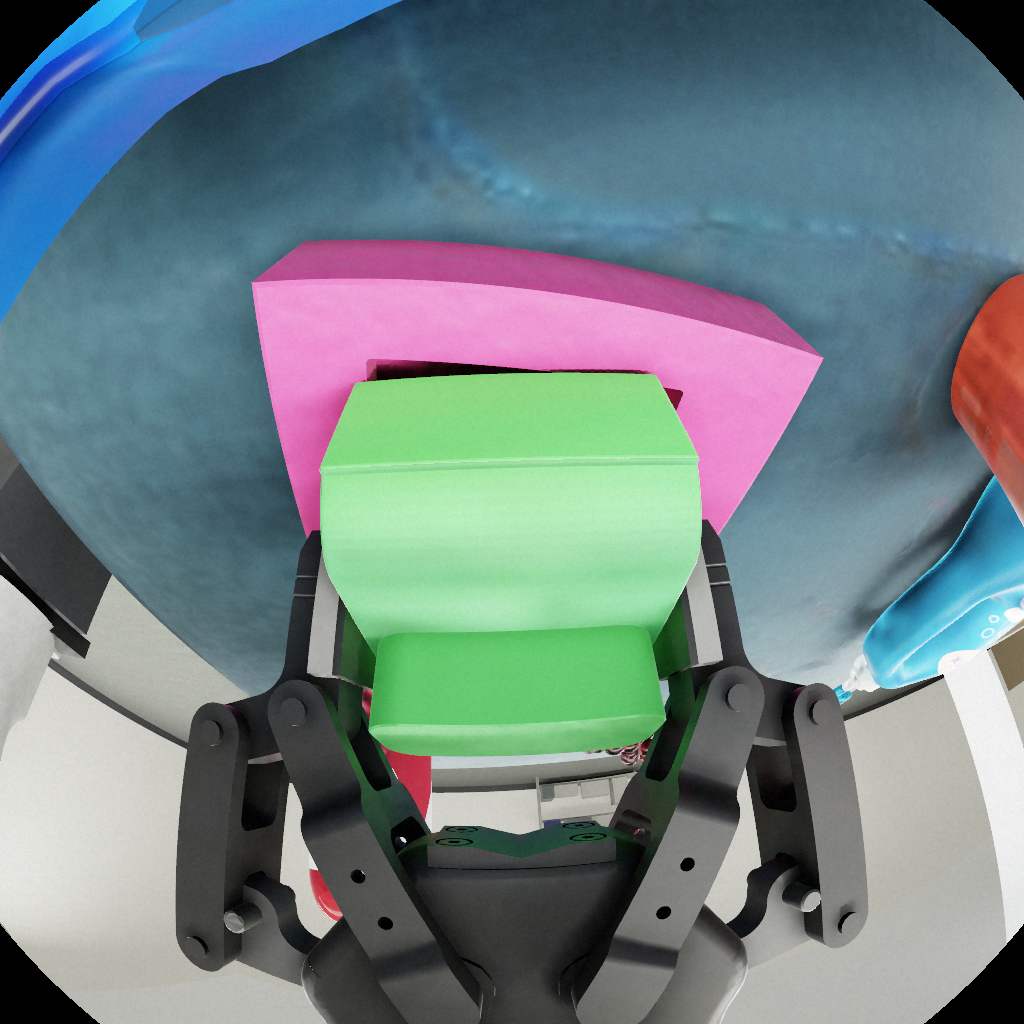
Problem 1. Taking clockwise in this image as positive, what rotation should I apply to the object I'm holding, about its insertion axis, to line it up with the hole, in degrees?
+9°
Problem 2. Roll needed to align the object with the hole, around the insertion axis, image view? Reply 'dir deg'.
cw 9
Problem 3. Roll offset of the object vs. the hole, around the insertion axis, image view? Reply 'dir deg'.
ccw 9
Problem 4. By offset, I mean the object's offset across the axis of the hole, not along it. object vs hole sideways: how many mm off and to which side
0.7 mm, left
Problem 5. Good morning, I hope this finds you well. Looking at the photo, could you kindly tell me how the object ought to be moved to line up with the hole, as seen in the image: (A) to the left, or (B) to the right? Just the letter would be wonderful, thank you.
B
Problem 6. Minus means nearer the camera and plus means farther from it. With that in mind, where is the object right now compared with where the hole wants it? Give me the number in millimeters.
-2.8 mm
